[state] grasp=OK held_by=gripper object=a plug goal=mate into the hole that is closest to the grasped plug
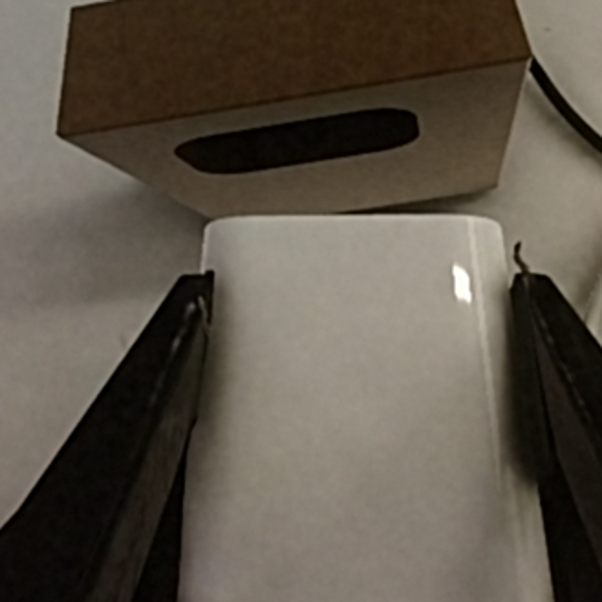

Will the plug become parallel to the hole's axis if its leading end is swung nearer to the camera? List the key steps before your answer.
If it were straight, the plug would be seen about 82° from end-on
It's seen about 79° from end-on
Its back end leans 82 - 79 = 3° nearer to the camera, so its leading end points further from the camera
Final answer: yes
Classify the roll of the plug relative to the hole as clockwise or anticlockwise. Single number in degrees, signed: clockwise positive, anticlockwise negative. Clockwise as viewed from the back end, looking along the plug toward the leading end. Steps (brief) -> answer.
Across its leading end, its midline runs from (214, 236) to (496, 234)
Matched to the hole, that would run from (217, 238) to (496, 232)
So it's rolled about 4° clockwise
Final answer: 4
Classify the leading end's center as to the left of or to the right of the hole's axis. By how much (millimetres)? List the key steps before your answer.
Leading end at (352, 235), hole at (300, 144)
Gap along the axis ≈ 17.6 mm
Pushed straight in, it lands at (338, 118)
Its miss has a component of 39.9 px to the right
Scale that way ≈ 5.75 px/mm
Offset = 39.9 / 5.75 = 6.9 mm
Final answer: right, 6.9 mm
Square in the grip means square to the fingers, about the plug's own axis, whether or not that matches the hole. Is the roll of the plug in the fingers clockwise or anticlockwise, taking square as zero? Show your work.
Across its leading end, its midline runs from (214, 236) to (496, 234)
Square in the fingers, that would run from (213, 234) to (494, 236)
So it's rolled about 4° anticlockwise
Final answer: anticlockwise
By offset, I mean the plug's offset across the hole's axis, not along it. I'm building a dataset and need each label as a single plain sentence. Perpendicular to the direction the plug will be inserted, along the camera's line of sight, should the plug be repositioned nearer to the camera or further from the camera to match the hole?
It should be repositioned further from the camera.
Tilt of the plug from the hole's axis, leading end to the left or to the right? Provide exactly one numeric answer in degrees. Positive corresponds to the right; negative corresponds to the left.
7
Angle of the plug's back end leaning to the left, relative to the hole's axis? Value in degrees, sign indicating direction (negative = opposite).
7
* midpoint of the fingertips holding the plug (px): (353, 317)
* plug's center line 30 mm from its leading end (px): (357, 504)
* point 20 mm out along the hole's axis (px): (312, 269)
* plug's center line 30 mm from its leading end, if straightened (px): (386, 500)
